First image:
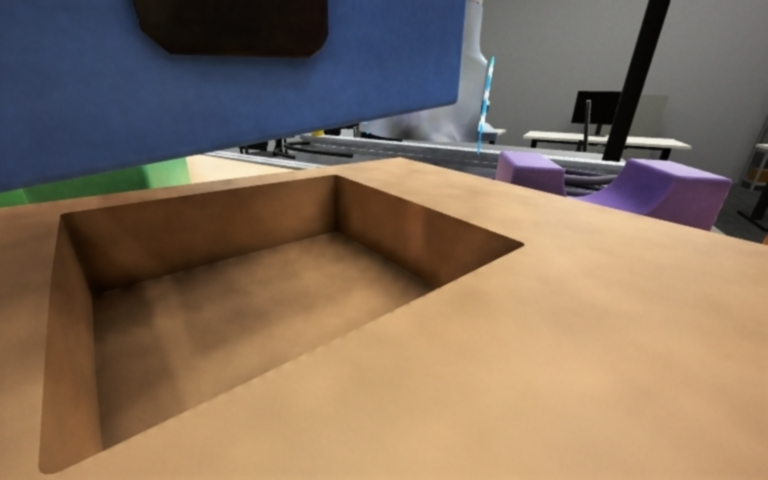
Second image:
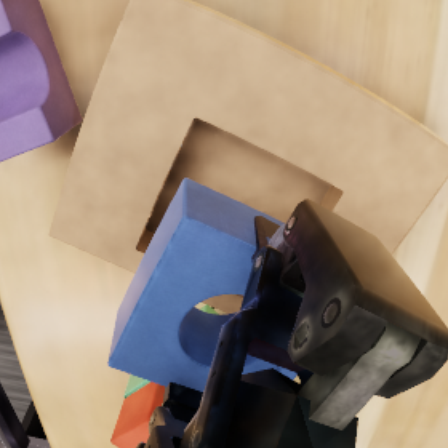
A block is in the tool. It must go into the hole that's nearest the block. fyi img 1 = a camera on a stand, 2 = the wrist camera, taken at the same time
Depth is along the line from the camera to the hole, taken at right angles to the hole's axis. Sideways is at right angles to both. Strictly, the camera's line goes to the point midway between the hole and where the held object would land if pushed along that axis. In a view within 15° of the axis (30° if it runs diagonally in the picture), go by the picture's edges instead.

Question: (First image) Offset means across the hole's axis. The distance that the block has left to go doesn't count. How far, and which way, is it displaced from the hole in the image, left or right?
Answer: 10 mm left
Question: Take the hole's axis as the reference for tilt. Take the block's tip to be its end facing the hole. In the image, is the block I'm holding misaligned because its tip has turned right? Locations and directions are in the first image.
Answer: Yes
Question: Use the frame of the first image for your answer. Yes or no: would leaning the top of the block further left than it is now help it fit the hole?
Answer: no
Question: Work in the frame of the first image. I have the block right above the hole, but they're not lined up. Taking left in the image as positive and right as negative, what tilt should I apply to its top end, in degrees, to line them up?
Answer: -6°
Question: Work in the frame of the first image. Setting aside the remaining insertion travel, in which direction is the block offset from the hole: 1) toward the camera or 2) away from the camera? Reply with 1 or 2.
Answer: 2
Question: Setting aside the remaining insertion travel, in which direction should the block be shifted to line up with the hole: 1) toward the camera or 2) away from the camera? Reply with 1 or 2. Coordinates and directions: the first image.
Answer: 1
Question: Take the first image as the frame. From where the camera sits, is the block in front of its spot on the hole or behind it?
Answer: behind
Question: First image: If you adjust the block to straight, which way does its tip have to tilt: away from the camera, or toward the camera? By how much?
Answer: Toward the camera, 6 degrees
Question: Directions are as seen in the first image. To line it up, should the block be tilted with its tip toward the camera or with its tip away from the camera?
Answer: Tilt it 6° with its tip toward the camera.
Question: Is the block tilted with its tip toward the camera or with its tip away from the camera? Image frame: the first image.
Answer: It's tilted 6° with its tip away from the camera.
